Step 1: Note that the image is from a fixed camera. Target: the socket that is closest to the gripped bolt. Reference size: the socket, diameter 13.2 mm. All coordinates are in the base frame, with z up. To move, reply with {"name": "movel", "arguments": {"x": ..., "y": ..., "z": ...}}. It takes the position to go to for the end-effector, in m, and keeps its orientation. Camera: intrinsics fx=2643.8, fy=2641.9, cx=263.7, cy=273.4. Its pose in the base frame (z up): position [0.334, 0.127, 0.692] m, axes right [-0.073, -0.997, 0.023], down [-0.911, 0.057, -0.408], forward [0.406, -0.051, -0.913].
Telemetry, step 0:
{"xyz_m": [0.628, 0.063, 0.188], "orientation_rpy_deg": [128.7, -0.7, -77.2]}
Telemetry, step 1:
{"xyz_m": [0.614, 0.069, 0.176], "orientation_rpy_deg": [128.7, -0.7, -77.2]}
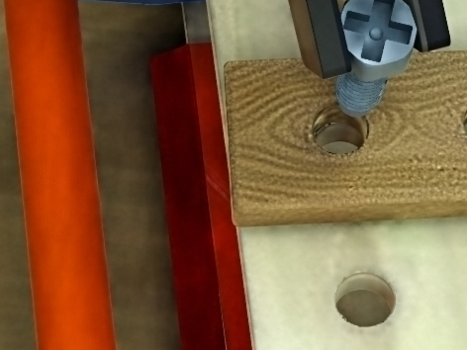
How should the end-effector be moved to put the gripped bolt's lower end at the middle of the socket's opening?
{"name": "movel", "arguments": {"x": 0.609, "y": 0.073, "z": 0.171}}
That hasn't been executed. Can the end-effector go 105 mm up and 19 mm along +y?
{"name": "movel", "arguments": {"x": 0.614, "y": 0.088, "z": 0.281}}
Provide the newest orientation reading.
[128.7, -0.7, -77.2]
